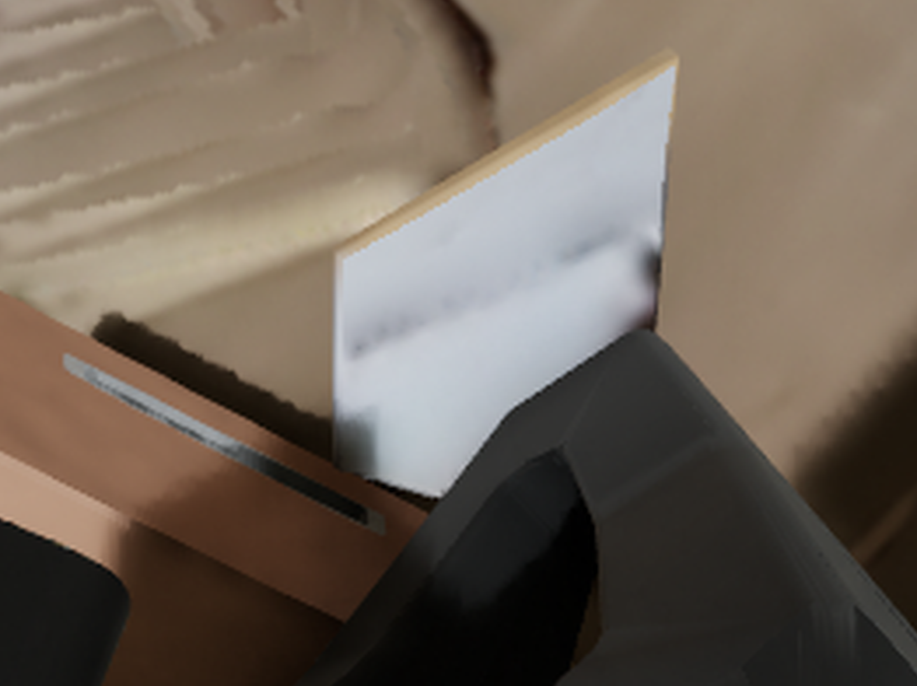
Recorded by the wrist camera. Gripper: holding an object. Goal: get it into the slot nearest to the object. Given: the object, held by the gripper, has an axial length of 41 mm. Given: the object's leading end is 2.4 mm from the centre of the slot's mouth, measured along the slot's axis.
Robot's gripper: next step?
Move the object 10.6 mm left and 3.8 mm to the near side. Then guide it straight in.
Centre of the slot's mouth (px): (228,446)
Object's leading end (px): (367,484)
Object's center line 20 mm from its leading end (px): (508,281)
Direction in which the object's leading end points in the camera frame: [-0.52, 0.81, 0.29]
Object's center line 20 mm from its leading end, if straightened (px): (509,283)
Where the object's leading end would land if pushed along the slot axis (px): (351,508)
